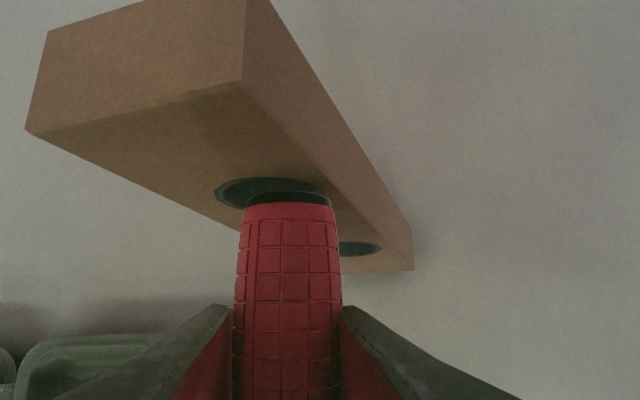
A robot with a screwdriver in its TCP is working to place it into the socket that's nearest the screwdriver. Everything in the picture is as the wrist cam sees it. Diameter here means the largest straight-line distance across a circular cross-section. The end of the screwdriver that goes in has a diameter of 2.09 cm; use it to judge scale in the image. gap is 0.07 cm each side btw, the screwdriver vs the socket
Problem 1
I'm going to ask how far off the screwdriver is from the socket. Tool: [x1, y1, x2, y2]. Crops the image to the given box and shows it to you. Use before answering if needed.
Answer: [110, 70, 430, 390]
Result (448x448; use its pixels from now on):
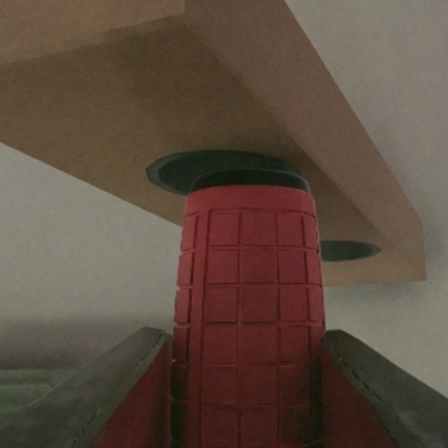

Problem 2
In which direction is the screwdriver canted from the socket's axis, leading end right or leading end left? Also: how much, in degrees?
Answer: Left, 1°

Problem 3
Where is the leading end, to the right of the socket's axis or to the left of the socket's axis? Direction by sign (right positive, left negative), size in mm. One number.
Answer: 4

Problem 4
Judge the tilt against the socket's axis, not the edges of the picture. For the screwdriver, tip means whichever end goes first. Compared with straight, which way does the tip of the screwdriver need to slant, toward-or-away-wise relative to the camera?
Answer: Away from the camera

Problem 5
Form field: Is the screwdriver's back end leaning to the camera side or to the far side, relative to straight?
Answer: The back end leans 7° to the far side.

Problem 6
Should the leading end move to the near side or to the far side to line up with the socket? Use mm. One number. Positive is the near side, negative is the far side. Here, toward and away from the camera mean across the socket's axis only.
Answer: -10
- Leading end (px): (250, 174)
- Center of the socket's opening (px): (224, 178)
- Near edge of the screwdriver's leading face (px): (252, 161)
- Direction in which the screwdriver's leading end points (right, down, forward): [-0.01, -0.98, 0.20]
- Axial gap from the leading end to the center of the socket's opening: 3 mm
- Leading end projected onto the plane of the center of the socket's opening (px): (250, 156)
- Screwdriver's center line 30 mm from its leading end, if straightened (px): (246, 381)
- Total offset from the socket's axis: 11 mm
